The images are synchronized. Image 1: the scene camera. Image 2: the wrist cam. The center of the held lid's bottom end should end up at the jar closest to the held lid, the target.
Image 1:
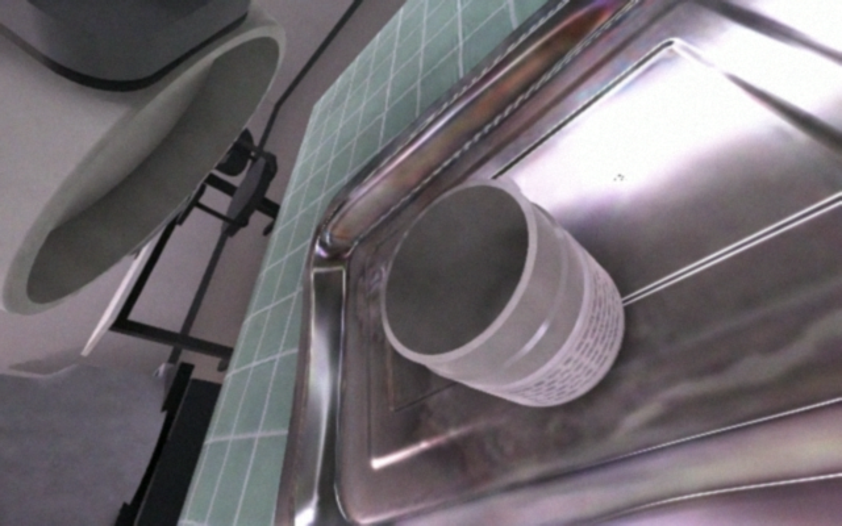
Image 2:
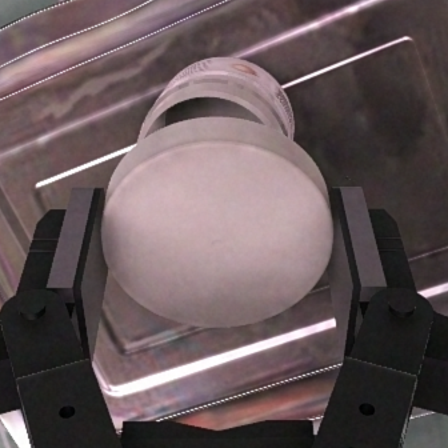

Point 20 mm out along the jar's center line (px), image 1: [380, 222]
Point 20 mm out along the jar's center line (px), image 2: [200, 189]
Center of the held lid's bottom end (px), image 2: [217, 214]
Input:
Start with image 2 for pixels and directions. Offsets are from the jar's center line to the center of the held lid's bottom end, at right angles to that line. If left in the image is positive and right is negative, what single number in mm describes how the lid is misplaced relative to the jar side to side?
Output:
-6.4 mm
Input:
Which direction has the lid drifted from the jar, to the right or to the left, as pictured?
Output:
It has drifted to the right.
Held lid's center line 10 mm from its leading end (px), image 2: [217, 240]
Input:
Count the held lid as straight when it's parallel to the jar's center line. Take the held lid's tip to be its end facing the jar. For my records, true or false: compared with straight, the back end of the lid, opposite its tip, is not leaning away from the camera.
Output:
False
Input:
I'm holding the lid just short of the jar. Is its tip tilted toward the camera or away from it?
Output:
Toward the camera.
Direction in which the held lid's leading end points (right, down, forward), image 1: [0.70, 0.59, 0.40]
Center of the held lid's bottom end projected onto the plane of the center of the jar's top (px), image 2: [238, 147]
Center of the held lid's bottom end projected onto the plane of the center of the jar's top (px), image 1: [415, 292]
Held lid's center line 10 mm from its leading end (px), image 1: [109, 120]
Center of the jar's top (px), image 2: [209, 165]
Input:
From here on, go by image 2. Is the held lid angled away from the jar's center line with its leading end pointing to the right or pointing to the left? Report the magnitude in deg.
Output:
Left, 10°
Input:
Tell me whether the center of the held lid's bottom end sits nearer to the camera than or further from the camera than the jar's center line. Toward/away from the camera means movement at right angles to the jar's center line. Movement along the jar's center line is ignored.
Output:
Nearer
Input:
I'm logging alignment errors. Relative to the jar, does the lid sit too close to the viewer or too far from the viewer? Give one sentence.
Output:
It sits too close to the viewer.
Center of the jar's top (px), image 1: [445, 264]
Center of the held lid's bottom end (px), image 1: [177, 168]
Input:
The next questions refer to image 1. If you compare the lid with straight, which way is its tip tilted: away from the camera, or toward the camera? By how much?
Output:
Toward the camera, 12 degrees
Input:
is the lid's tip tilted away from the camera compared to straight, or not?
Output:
no
